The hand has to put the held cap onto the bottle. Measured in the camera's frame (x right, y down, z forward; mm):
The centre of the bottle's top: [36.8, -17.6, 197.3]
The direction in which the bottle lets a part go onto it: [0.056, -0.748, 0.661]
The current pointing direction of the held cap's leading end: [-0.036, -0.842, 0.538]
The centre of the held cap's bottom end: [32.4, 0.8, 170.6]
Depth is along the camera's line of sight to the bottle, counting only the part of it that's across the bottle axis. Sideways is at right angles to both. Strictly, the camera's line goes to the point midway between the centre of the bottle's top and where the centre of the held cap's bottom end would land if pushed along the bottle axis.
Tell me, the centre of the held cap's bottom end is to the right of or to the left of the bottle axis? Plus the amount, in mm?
1 mm left

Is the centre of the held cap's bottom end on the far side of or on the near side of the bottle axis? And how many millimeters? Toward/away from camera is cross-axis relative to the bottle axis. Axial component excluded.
8 mm to the near side

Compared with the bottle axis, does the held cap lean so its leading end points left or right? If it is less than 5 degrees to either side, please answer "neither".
neither

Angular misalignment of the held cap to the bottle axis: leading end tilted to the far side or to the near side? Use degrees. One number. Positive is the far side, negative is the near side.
-10
